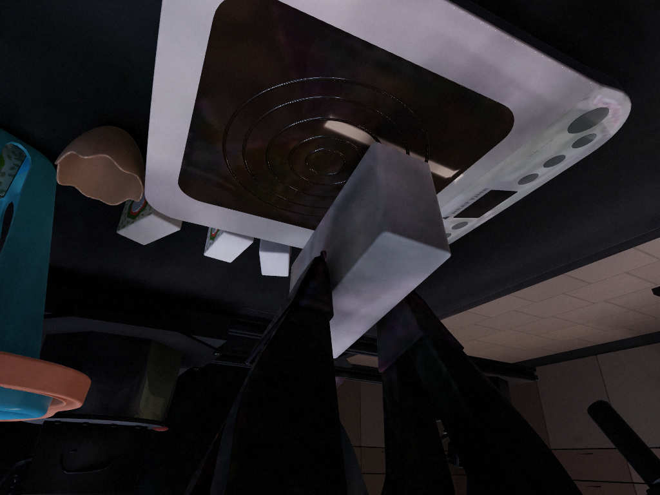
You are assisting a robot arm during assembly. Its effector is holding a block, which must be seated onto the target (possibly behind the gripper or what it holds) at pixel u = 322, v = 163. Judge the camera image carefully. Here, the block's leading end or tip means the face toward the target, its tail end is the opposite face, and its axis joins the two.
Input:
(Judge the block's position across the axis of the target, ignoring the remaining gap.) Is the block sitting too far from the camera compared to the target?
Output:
No
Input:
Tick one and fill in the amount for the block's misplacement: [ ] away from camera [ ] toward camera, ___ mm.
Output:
Toward camera, 12.2 mm
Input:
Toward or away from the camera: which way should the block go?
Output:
Away from the camera
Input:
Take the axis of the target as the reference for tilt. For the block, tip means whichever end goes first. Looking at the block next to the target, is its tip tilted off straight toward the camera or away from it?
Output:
Its tip is tilted off away from the camera.
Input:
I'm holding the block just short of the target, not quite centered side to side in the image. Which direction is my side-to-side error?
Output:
Rightward.
